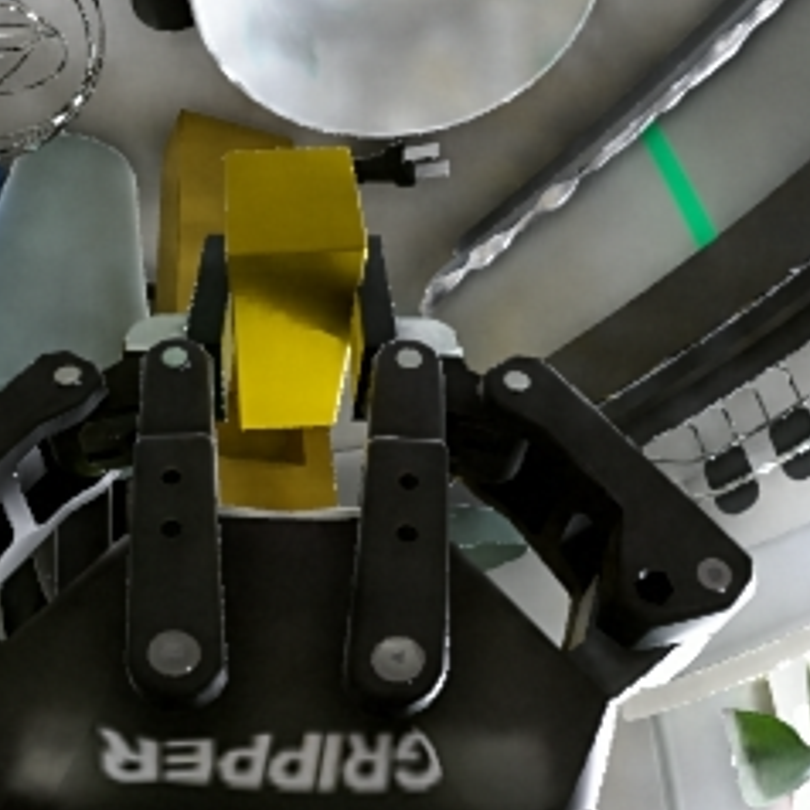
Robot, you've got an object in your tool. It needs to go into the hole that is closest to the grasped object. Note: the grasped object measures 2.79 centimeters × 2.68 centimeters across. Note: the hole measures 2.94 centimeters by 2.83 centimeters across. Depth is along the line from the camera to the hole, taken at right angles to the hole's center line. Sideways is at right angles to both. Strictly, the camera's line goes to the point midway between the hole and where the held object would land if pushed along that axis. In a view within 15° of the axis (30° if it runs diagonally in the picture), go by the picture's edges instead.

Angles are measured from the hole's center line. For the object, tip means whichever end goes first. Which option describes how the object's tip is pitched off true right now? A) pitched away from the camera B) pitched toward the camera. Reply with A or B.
A
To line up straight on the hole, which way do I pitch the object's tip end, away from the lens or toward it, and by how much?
Toward the lens, 17°
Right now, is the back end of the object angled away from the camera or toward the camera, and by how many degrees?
Toward the camera, 17 degrees
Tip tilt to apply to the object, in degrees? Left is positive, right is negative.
+17°
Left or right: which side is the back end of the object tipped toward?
Left
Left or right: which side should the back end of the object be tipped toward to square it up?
Right
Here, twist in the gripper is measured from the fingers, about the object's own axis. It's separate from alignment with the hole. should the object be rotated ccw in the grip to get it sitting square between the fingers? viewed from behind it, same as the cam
no
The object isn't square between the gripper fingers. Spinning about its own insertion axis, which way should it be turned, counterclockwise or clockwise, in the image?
clockwise
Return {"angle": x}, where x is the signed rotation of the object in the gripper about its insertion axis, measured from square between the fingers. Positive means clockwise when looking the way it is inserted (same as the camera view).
{"angle": -5}
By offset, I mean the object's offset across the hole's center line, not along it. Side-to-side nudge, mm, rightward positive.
2 mm
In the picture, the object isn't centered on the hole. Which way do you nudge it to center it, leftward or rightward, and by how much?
Rightward, 2 mm
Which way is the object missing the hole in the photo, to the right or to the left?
It's missing it to the left.
